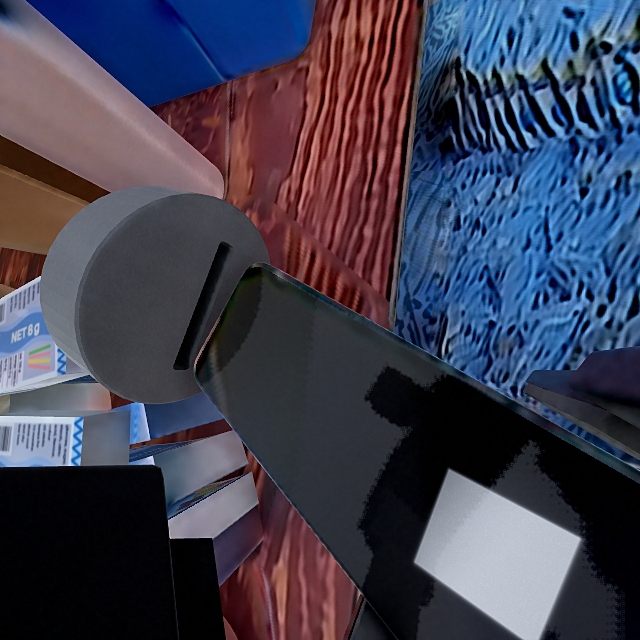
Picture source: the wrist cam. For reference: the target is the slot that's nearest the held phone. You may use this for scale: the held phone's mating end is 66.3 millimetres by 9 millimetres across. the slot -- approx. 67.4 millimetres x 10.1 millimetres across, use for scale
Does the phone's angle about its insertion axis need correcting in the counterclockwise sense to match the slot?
No.

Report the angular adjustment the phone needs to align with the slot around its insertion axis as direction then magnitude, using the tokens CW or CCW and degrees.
CW 3

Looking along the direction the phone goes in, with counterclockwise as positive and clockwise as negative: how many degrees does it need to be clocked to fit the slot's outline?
-3°

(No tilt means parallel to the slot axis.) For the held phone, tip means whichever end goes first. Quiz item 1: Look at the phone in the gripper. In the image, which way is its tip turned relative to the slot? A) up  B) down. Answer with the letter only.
A

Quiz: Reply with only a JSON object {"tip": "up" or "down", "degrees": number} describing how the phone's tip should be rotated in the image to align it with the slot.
{"tip": "down", "degrees": 13}

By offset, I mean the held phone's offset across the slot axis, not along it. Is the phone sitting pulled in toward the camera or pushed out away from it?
Pulled in toward the camera, 1.6 mm.

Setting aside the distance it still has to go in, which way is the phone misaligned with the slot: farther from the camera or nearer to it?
Nearer
